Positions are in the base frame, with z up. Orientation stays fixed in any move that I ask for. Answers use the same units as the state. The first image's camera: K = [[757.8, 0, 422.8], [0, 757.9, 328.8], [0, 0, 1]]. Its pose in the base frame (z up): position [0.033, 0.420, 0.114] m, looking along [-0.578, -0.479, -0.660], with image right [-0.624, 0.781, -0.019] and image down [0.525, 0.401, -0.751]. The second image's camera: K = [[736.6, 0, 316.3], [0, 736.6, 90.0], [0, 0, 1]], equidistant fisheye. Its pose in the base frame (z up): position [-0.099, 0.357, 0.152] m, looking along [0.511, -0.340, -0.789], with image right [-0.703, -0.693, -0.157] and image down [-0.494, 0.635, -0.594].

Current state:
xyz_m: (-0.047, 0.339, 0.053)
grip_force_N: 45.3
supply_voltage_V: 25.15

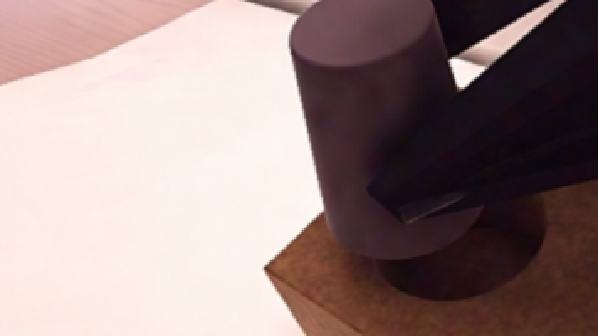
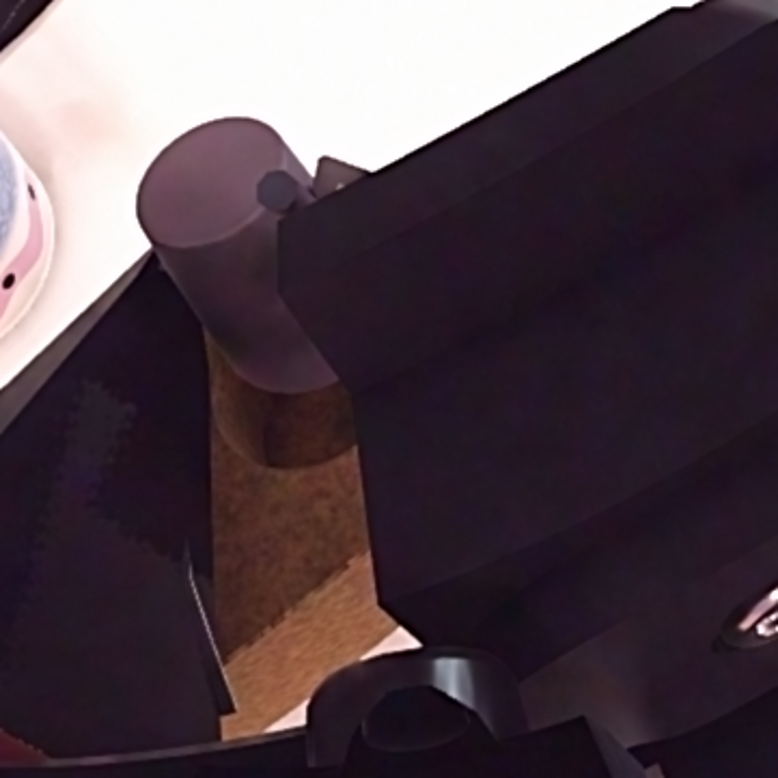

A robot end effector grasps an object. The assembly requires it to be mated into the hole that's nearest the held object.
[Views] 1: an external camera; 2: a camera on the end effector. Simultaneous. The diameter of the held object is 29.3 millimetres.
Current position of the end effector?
(-0.047, 0.339, 0.053)
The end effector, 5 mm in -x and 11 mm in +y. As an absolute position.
(-0.052, 0.350, 0.053)
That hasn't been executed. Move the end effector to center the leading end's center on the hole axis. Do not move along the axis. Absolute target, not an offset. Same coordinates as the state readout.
(-0.050, 0.346, 0.054)
